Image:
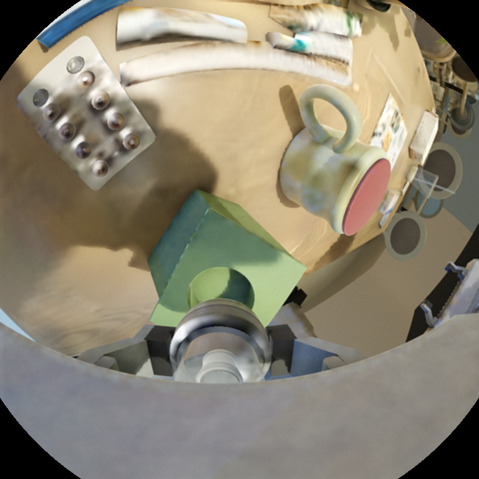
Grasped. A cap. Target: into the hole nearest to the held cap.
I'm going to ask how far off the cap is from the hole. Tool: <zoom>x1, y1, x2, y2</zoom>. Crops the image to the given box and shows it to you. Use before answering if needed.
<zoom>140, 240, 340, 440</zoom>
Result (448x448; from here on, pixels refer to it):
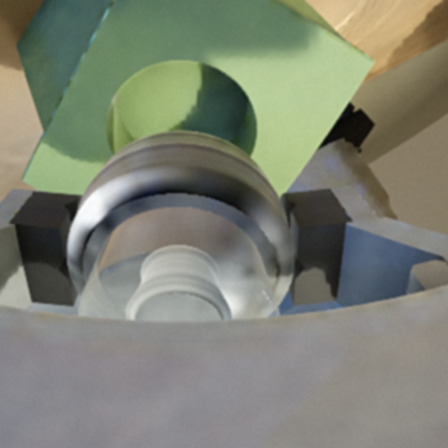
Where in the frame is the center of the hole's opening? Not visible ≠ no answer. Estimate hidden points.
x=181, y=132
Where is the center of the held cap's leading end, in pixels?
x=182, y=215
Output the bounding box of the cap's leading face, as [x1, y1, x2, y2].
[90, 129, 274, 287]
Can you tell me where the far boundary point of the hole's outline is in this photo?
x=179, y=195
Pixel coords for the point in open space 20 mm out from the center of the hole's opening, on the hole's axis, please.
x=179, y=168
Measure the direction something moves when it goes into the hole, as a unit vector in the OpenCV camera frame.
[-0.07, -0.14, 0.99]
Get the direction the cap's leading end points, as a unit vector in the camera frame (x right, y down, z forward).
[-0.07, -0.01, 1.00]
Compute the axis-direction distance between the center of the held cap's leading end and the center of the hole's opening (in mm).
33 mm
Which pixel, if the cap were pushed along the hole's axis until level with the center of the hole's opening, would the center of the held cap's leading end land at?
x=184, y=147
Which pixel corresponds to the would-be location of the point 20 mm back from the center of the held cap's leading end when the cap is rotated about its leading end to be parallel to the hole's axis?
x=181, y=279
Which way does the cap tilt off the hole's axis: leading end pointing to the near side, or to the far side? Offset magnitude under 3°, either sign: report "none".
Far side
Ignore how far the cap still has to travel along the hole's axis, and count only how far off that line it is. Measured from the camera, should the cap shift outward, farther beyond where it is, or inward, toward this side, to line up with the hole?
Inward
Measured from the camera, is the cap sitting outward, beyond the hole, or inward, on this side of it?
Outward
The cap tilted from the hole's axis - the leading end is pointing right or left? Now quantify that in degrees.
Right, 0.5°
